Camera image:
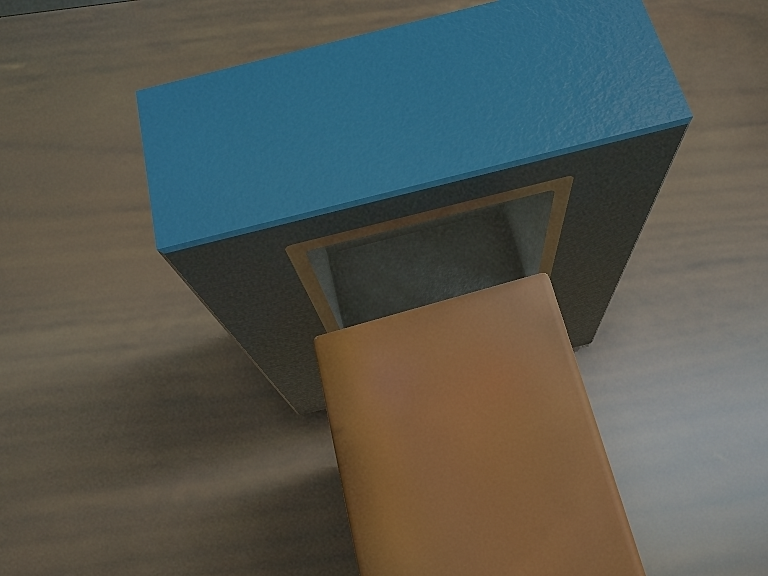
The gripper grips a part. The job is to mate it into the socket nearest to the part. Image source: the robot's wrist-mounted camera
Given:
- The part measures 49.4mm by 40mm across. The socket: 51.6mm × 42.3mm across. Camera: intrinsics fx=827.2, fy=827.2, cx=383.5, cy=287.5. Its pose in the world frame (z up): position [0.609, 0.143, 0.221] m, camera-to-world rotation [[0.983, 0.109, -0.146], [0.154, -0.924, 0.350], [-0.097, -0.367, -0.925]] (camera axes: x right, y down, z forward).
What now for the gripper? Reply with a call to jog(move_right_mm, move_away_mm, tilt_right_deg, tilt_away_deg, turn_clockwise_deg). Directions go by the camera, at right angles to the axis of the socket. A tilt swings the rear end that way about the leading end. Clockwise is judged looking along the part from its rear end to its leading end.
jog(1.3, -2.6, 0, 0, 6)

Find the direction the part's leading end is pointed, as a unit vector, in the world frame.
[-0.36, 0.93, 0.00]

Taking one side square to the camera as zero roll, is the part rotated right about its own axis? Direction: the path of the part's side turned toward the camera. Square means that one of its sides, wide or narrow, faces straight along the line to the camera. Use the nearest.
no

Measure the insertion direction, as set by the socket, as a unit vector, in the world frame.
[-0.37, 0.93, 0.00]

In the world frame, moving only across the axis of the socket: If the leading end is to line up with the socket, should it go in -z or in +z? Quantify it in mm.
2.7 mm +z

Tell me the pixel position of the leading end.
x=446, y=343

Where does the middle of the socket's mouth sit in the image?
x=435, y=279

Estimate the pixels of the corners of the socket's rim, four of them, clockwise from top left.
x=304, y=251, x=555, y=189, x=533, y=300, x=347, y=346

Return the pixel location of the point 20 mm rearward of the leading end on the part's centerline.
x=473, y=446

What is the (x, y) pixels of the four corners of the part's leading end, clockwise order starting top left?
x=310, y=335, x=546, y=268, x=551, y=350, x=373, y=398

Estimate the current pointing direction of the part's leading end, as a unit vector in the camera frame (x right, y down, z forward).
[-0.22, -0.90, 0.38]

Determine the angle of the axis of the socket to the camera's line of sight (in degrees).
68

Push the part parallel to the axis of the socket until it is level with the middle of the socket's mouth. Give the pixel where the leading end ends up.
x=430, y=286

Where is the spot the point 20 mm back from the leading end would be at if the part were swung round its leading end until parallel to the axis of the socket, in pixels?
x=474, y=446
